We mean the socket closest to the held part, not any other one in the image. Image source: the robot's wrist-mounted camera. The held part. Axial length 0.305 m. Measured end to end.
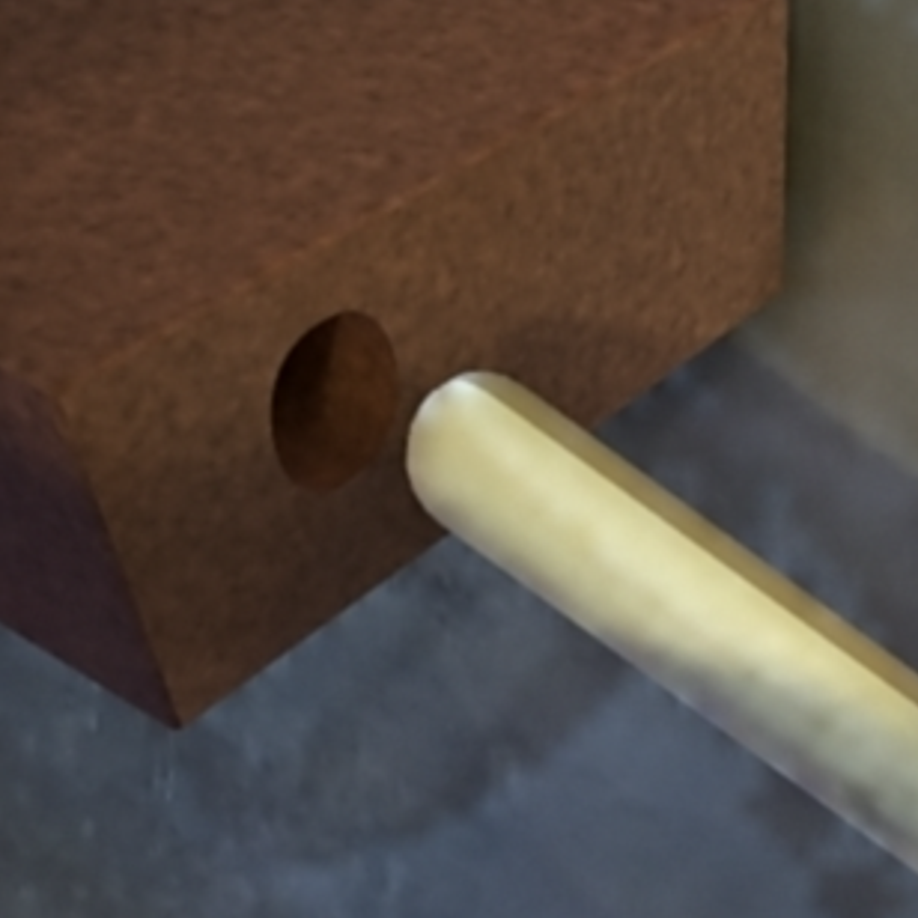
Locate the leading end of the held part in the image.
[432, 420]
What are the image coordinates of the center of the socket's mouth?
[336, 403]
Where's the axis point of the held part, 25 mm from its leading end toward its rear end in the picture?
[752, 647]
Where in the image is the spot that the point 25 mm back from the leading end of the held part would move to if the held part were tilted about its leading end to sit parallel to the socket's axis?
[753, 600]
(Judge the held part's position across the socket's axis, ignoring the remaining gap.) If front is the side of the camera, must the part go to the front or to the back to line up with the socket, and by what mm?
To the back, 6 mm.
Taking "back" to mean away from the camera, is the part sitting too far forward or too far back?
too far forward
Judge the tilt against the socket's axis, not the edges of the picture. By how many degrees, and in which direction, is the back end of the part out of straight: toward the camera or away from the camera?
10°, away from the camera
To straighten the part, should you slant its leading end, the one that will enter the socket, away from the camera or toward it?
away
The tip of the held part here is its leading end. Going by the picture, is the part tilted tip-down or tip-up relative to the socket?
tip-up
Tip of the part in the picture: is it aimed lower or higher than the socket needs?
higher
